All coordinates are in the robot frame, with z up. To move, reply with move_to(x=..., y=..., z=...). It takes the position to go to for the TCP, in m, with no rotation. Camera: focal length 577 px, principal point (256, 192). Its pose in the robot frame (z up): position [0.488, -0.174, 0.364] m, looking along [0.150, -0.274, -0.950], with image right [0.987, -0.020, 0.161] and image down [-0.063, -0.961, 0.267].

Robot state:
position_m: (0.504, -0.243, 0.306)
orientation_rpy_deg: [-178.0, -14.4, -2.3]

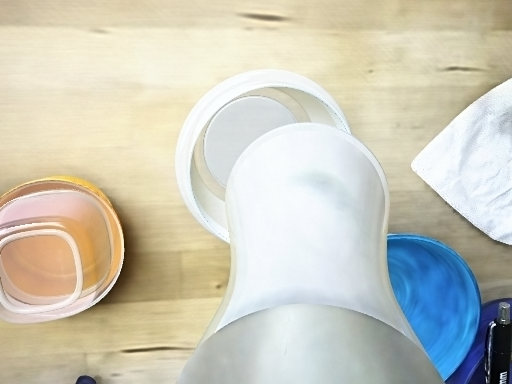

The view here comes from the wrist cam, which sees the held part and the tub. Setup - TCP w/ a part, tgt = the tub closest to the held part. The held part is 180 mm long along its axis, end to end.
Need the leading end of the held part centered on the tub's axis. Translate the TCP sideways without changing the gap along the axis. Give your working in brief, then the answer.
Now at (0.504, -0.243, 0.306)
Move by (0.001, -0.004, 0.000)
x: 0.504 + 0.001 = 0.505
y: -0.243 - 0.004 = -0.247
z: 0.306 + 0.000 = 0.306
Answer: move_to(x=0.505, y=-0.247, z=0.306)
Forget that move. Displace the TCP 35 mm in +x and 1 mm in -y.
move_to(x=0.539, y=-0.244, z=0.306)
